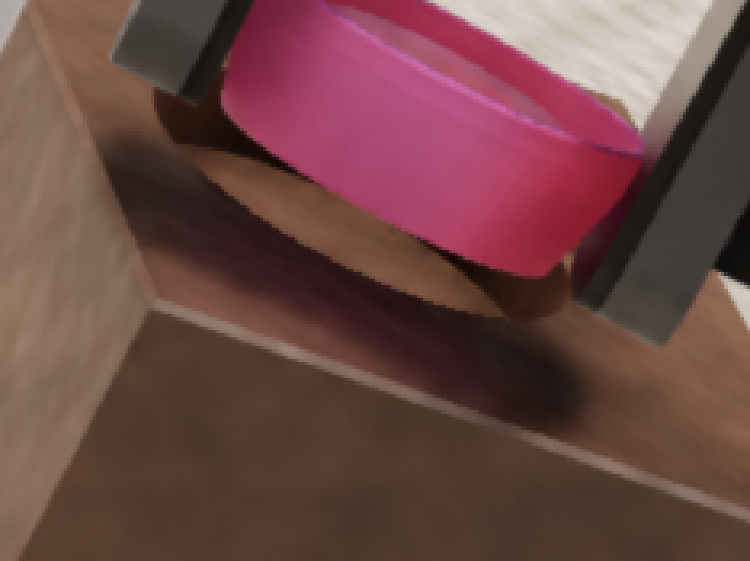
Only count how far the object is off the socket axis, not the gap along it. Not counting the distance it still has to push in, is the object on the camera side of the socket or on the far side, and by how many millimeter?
On the camera side, 17.7 mm.

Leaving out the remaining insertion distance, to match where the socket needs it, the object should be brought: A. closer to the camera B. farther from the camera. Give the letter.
B

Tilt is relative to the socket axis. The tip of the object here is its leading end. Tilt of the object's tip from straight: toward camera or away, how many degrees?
Toward, 9.1°
